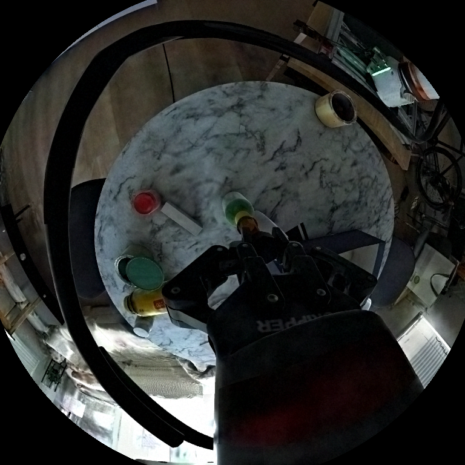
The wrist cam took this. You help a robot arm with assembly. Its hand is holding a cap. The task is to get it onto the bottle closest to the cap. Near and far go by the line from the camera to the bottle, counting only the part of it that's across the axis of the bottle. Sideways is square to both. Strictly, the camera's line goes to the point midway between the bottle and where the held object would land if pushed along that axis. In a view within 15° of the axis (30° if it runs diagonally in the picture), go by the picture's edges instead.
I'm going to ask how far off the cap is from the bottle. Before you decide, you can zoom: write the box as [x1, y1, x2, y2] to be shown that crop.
[210, 180, 310, 280]
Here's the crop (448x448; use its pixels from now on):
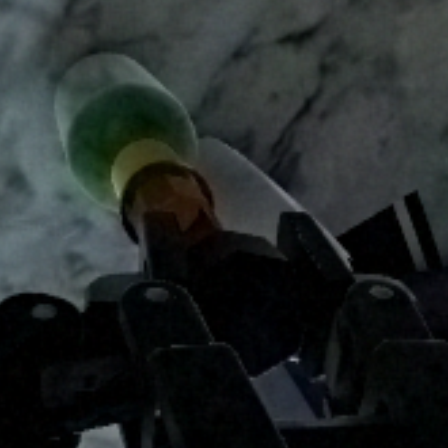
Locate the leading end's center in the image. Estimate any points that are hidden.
[226, 286]
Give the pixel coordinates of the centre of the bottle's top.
[181, 233]
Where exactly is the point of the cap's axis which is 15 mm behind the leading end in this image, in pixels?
[241, 308]
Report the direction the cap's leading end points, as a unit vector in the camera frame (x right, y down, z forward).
[-0.04, -0.24, 0.97]
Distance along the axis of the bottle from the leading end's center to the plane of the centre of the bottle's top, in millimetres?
36 mm
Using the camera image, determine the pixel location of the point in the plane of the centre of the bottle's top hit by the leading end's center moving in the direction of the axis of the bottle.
[190, 227]
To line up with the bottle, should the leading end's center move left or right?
Left
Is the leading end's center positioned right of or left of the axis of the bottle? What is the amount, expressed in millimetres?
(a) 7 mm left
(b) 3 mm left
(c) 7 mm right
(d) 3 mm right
d
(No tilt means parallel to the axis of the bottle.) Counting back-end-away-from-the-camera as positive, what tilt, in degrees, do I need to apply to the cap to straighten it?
8.2 degrees
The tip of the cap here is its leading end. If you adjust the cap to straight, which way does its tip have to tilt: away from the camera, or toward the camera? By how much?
Toward the camera, 8.2 degrees
